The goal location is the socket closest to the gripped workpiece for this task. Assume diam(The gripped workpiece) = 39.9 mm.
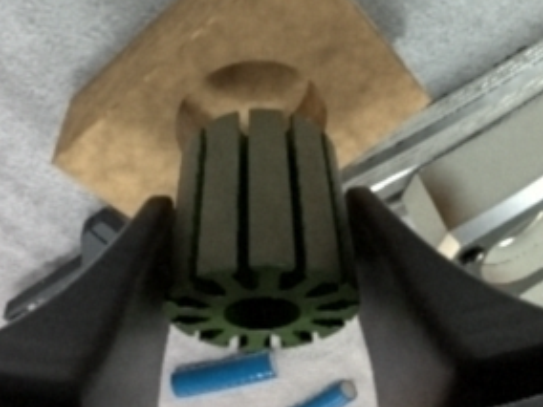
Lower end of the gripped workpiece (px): (259, 166)
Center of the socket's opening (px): (252, 127)
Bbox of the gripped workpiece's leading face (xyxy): [181, 106, 336, 213]
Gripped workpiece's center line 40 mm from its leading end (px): (262, 304)
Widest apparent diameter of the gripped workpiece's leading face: 155 px
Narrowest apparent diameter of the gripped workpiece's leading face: 106 px
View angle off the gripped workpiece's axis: 47°
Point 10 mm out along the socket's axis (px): (256, 149)
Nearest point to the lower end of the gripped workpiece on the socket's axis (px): (261, 171)
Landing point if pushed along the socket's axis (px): (250, 122)
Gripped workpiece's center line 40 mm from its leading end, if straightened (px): (284, 293)
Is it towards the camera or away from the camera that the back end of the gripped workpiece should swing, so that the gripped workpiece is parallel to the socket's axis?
Towards
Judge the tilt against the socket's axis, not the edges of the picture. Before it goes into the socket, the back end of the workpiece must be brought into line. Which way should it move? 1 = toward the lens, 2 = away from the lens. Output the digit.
1
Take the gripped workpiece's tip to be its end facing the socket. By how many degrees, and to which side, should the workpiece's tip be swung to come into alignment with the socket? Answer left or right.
7 degrees, left
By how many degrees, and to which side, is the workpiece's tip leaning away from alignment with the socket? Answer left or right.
7 degrees, right
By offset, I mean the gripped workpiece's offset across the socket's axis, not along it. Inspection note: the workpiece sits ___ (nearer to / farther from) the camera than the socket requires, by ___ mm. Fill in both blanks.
Nearer to, 1.9 mm
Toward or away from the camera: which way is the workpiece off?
Toward the camera
